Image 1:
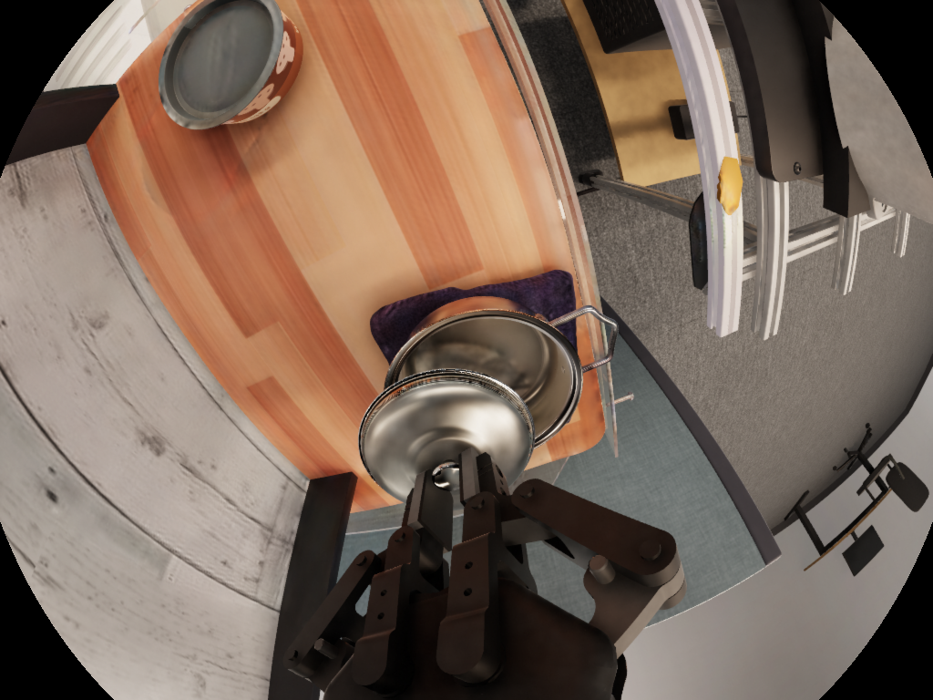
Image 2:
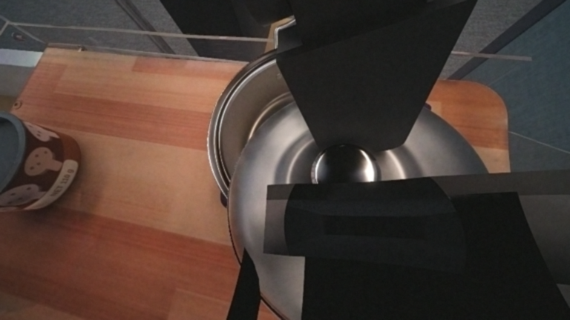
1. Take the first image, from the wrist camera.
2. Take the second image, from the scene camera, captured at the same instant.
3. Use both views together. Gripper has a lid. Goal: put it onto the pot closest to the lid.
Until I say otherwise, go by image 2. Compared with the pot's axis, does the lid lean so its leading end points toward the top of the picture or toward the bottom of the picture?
down
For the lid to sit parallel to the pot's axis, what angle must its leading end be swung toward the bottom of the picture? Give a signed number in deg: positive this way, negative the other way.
-7
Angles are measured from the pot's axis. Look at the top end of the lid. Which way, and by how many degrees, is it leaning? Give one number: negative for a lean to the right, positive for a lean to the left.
+8°
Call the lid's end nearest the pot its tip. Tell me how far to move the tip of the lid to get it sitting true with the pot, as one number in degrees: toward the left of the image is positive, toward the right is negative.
8°
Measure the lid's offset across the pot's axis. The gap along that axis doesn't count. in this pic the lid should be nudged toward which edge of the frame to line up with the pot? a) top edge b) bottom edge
a
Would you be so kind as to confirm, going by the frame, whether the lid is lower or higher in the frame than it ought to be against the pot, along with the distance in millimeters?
Lower, 28.8 mm
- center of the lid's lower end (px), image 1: (447, 449)
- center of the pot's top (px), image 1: (485, 398)
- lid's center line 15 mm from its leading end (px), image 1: (449, 468)
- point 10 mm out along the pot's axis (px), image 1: (487, 412)
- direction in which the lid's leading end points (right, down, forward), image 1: [-0.10, -0.37, 0.92]
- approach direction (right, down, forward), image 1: [-0.07, -0.54, 0.84]
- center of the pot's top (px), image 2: (309, 129)
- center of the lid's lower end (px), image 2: (340, 190)
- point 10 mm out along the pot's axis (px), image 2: (310, 120)
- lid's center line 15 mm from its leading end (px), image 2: (343, 180)
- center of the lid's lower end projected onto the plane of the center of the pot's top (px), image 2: (334, 191)
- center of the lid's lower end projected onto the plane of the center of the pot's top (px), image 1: (447, 433)
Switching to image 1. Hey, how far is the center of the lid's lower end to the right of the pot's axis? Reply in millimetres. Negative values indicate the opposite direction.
-21.0
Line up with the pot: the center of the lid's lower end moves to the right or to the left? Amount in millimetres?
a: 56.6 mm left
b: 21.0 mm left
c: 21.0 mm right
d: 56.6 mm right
c
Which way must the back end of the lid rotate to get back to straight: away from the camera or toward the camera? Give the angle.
Away from the camera, 11°
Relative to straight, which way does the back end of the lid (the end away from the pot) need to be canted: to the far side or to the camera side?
Far side
